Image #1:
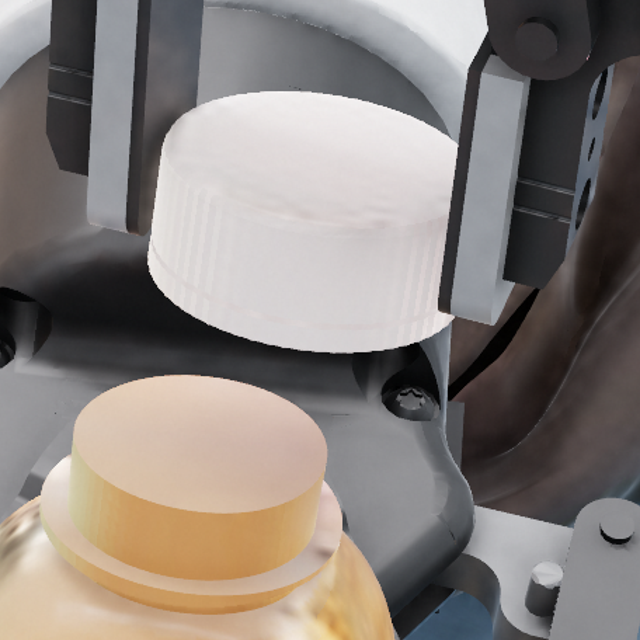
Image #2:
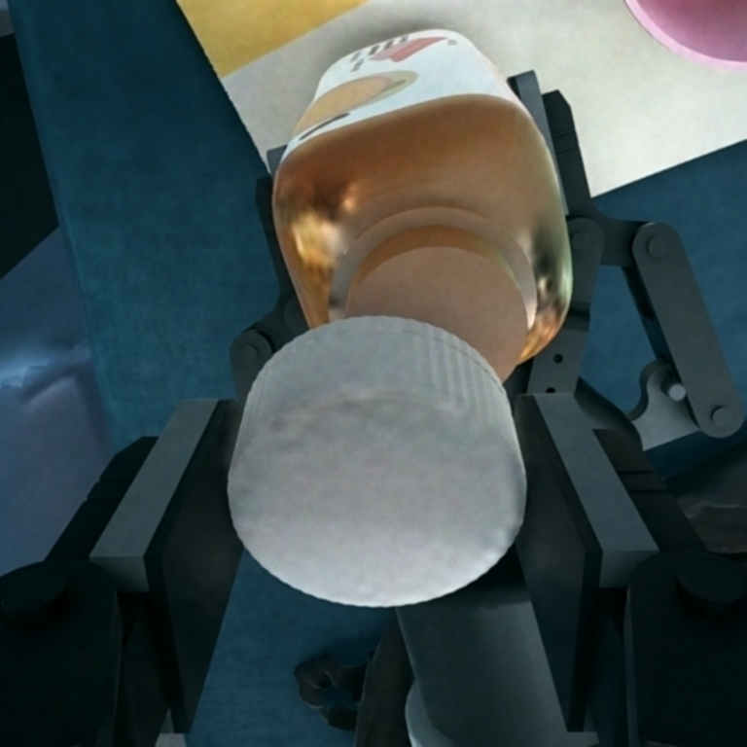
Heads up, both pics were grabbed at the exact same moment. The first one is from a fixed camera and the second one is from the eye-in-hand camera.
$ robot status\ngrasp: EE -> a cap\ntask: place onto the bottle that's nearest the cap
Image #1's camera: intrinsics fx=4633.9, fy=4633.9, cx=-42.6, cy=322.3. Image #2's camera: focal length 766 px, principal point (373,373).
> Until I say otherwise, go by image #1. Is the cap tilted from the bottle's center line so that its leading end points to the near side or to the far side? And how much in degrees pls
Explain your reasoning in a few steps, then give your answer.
If it were straight, the cap would be seen about 60° from end-on
It's seen about 64° from end-on
Its back end leans 64 - 60 = 4° to the far side, so its leading end points to the near side
So: near side, 4 degrees
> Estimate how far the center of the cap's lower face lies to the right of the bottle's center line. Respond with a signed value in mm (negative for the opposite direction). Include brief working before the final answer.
Leading end at (304,279), bottle at (201,441)
Gap along the axis ≈ 25.1 mm
Pushed straight on, it lands at (281,451)
Its miss has a component of 80.4 px right
Scale that way ≈ 7.98 px/mm
Offset = 80.4 / 7.98 = 10.1 mm
So: 10.1
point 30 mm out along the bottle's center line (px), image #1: (226,235)
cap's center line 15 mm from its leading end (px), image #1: (320,169)
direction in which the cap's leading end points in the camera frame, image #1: [-0.10, 0.88, 0.46]
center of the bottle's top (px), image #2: (434,334)
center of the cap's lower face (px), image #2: (377,429)
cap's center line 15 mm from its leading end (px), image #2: (377,501)
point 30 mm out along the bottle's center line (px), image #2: (447,433)
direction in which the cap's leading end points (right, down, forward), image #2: [0.01, -0.56, 0.83]
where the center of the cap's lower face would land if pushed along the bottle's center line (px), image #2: (378,348)
